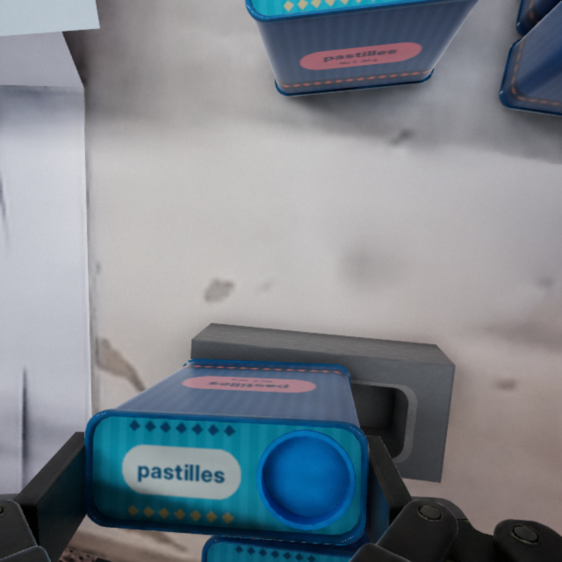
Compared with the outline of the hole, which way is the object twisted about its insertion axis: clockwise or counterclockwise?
It's twisted counterclockwise.
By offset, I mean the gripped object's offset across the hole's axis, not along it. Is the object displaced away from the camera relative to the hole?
No
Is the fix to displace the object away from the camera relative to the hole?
Yes
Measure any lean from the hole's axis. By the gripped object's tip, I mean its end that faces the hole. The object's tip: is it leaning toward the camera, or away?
away
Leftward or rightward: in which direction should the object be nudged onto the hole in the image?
Rightward
